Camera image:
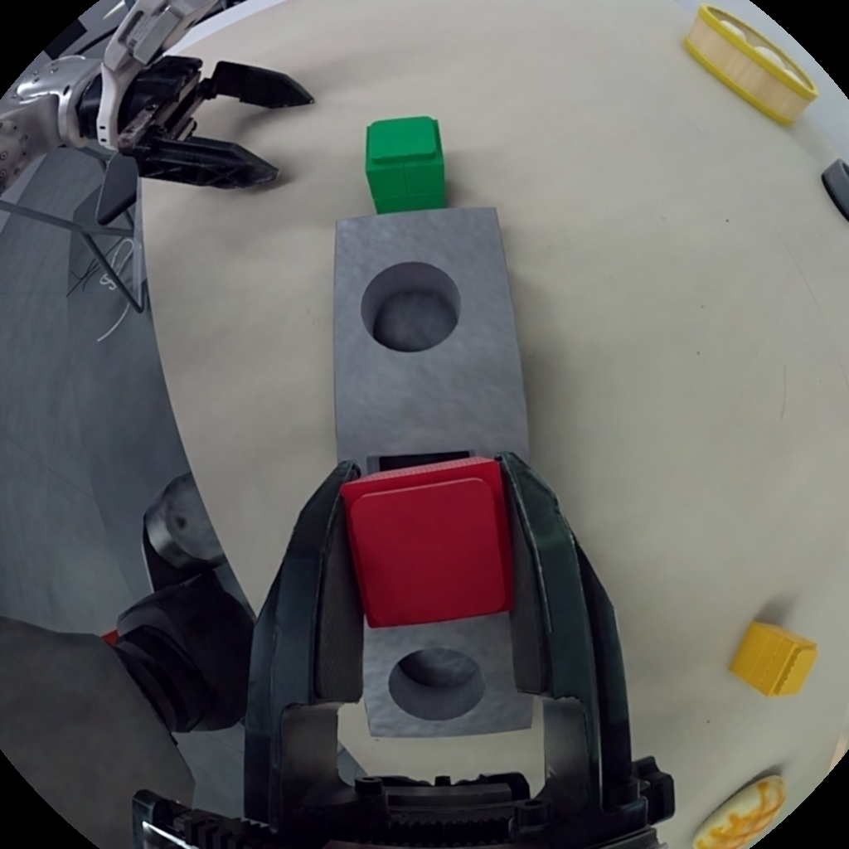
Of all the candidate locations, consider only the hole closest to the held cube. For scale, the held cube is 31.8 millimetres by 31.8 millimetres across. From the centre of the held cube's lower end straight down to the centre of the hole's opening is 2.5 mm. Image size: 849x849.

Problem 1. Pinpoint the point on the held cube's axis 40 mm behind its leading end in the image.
(430, 554)

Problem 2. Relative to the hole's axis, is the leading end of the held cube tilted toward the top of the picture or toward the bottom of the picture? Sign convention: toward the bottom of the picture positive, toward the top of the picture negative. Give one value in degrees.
-2

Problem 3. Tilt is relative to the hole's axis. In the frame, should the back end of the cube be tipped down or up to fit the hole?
up

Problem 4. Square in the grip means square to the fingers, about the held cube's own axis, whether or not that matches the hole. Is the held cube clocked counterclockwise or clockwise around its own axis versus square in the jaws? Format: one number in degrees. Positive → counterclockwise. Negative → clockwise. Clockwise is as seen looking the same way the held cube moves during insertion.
6

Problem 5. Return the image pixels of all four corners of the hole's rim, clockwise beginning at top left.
(366, 455), (474, 448), (481, 555), (374, 561)

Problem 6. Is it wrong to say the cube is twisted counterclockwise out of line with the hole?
No

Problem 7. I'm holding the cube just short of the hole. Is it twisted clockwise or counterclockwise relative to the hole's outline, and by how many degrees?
Counterclockwise, 5 degrees.

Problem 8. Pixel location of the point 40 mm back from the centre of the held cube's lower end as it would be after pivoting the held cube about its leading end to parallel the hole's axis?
(432, 548)

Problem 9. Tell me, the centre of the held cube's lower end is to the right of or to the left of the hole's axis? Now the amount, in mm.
Right, 3.7 mm

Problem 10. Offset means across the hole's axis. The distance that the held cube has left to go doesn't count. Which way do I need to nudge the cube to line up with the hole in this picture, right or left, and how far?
Left, 3.7 mm

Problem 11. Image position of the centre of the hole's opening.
(423, 507)

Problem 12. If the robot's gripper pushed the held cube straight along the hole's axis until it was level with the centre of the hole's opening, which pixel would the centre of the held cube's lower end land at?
(435, 515)

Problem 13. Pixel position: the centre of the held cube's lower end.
(435, 517)

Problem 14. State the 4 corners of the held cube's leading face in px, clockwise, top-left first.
(375, 472), (480, 456), (495, 558), (392, 573)
